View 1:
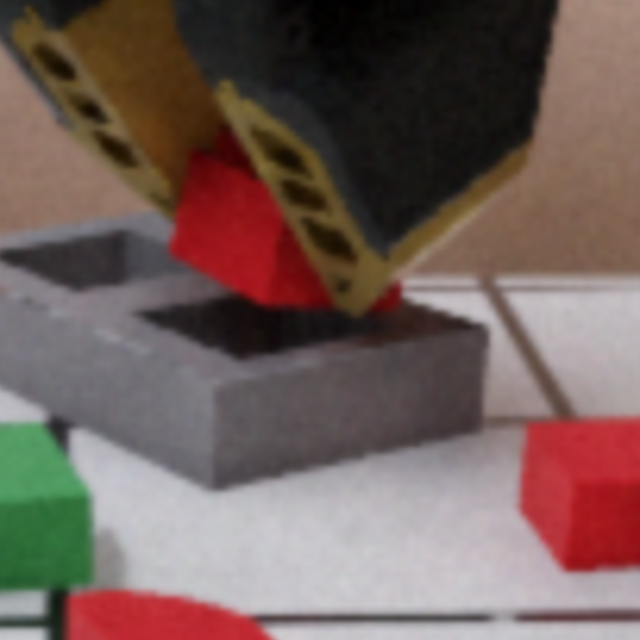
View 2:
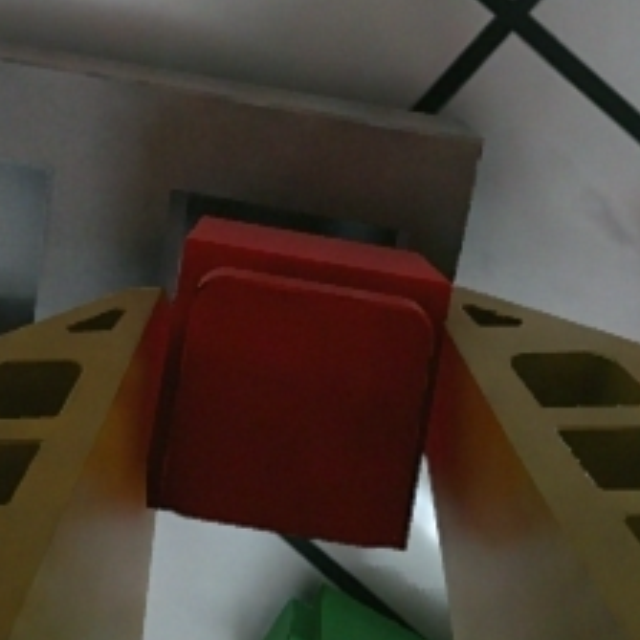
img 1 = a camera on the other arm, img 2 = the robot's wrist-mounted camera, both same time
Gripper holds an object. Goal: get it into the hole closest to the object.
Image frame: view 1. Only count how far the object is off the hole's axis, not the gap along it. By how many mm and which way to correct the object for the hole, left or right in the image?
3 mm left
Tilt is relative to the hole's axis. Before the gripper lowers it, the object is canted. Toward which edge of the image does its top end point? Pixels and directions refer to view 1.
Right
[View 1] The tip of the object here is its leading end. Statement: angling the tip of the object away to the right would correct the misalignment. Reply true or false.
true
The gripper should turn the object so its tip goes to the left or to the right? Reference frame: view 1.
So the tip goes to the right.
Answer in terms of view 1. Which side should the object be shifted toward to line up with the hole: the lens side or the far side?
the far side
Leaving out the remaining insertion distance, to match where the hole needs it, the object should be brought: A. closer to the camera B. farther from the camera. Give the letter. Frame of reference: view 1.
B
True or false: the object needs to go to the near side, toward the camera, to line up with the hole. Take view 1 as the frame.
False
